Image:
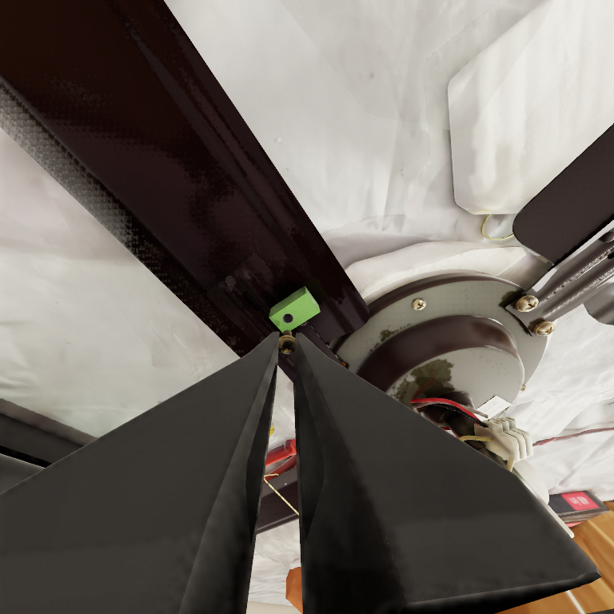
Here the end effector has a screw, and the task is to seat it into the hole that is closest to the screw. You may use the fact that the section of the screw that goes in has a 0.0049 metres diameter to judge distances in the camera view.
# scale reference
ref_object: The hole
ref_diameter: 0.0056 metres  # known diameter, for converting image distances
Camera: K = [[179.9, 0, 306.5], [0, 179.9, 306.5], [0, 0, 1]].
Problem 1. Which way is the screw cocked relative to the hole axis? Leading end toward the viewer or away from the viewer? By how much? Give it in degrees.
Toward, 1 deg

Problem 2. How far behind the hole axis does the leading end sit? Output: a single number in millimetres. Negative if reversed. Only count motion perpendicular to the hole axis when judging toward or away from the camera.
5
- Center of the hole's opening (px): (288, 318)
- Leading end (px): (287, 333)
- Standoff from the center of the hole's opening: 7 mm
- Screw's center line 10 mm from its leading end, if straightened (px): (286, 344)
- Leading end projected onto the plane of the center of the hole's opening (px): (287, 326)
